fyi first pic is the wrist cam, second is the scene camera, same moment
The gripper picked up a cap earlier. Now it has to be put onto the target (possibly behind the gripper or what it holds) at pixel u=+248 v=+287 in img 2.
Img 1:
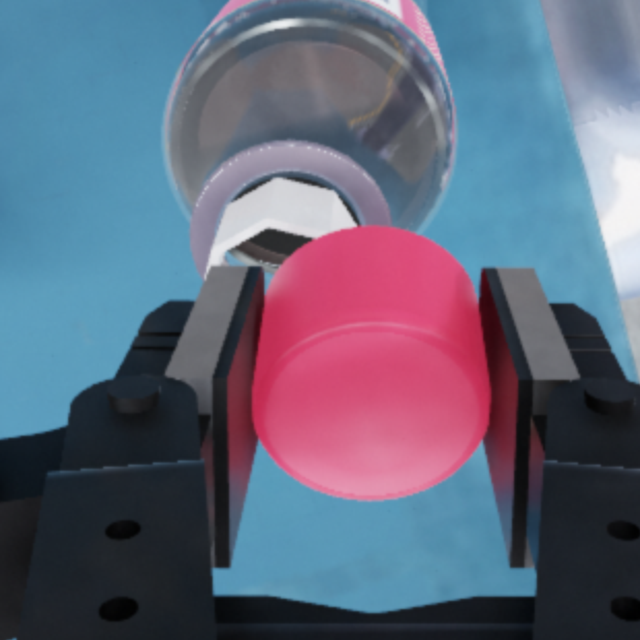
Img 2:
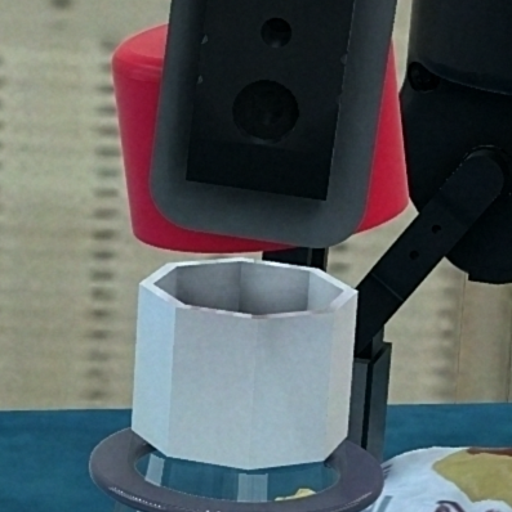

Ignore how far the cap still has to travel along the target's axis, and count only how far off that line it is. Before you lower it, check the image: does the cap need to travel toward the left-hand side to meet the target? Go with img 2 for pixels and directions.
Yes
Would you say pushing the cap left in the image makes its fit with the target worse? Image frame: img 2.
No
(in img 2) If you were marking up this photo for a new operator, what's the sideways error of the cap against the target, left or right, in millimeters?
Right, 1.9 mm
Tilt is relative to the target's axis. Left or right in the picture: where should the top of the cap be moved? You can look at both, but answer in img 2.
Right
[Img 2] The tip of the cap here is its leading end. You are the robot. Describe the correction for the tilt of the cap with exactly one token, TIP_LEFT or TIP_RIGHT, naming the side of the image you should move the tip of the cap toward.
TIP_LEFT
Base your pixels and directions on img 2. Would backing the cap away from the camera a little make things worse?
No
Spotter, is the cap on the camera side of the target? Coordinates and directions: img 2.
Yes
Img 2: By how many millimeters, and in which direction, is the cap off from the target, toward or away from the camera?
13.8 mm toward the camera
